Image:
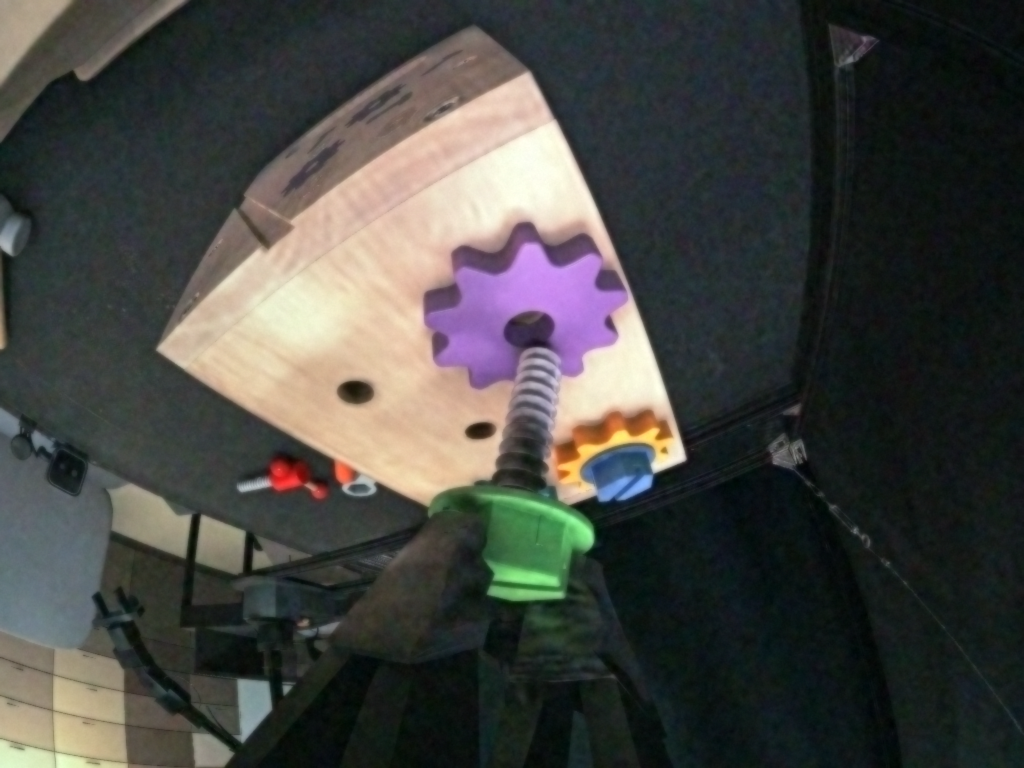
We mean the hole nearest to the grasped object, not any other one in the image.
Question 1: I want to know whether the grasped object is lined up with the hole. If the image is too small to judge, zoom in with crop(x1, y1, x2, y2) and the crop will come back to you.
crop(420, 240, 730, 550)
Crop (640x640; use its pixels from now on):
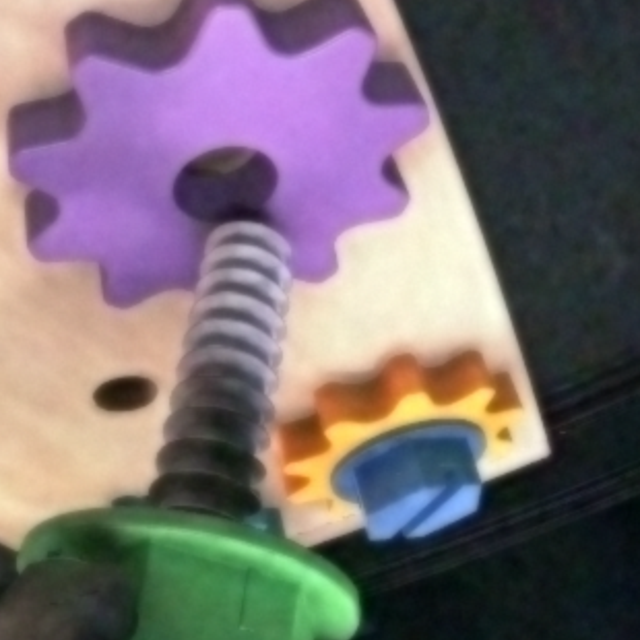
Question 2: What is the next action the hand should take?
Swing the grasped object's back end 18° right and 8° farther from the camera, pivoting on its leading end. Shift the grasped object 0.7 mm left and 8.4 mm closer to the camera. Then push it straight in.
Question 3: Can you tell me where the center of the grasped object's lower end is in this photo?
[248, 248]
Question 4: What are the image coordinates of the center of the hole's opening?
[226, 186]
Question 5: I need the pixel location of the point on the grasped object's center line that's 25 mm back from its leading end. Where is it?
[218, 408]
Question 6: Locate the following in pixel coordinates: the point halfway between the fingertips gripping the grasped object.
[181, 611]
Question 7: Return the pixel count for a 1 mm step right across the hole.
8.1
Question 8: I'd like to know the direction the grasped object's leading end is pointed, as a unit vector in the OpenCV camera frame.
[0.17, -0.74, 0.65]
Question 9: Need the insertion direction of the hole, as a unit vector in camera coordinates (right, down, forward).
[-0.16, -0.78, 0.60]
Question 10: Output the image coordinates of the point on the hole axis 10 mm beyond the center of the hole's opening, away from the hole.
[242, 246]
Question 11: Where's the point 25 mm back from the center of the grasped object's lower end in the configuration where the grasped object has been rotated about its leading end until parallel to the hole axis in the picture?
[292, 415]
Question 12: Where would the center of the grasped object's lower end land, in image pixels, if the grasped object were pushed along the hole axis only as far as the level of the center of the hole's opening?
[242, 227]
